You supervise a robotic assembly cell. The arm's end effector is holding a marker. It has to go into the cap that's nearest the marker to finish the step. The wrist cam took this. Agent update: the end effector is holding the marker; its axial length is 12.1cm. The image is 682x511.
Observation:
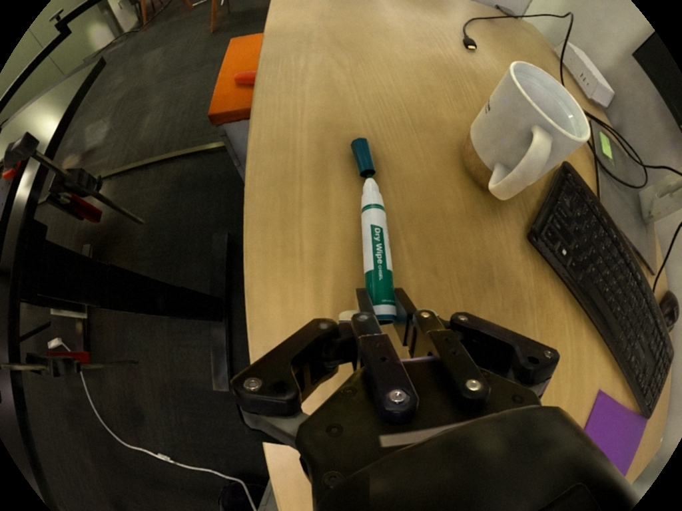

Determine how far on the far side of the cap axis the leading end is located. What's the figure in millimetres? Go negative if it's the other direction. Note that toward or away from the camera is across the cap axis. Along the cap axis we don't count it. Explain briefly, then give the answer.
Leading end at (369,174), cap at (367,173)
Gap along the axis ≈ 7.4 mm
Pushed straight in, it lands at (367,167)
Its miss has a component of 5.9 px toward the camera
Scale that way ≈ 0.6 px/mm
Offset = 5.9 / 0.6 = 9.8 mm
Answer: -9.8
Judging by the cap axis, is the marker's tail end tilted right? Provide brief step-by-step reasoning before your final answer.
Leading end at (369,174)
50 mm back along its center line: (374,225)
If it were straight, that would be at (383,230)
The difference has a component of 7.3 px left
At about 1.35 px/mm, that's 7.3 / 1.35 = 5.4 mm
Its tail end leans asin(5.4 / 50) = 6° that way, so its leading end points right
Answer: no
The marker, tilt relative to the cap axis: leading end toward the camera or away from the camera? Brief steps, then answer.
If it were straight, the marker would be seen about 60° from end-on
It's seen about 47° from end-on
Its tail end leans 60 - 47 = 13° toward the camera, so its leading end points away from the camera
Answer: away
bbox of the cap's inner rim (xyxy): [360, 169, 374, 177]
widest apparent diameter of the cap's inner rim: 15 px
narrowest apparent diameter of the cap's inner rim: 7 px
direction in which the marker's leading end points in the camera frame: [-0.01, -0.90, 0.45]
